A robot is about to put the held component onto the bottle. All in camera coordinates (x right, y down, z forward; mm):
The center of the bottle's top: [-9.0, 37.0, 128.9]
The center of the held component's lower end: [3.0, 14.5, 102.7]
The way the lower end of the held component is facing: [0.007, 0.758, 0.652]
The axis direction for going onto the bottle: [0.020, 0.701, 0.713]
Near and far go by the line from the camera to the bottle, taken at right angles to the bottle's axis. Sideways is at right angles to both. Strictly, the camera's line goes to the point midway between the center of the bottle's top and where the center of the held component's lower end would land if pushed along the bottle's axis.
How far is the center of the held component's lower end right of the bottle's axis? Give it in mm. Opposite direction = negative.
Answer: 12.5

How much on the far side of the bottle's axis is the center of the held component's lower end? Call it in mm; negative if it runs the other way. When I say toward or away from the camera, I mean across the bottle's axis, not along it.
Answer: -3.3

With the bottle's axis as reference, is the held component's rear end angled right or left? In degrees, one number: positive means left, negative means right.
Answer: -1

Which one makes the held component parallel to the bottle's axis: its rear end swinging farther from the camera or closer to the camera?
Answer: closer
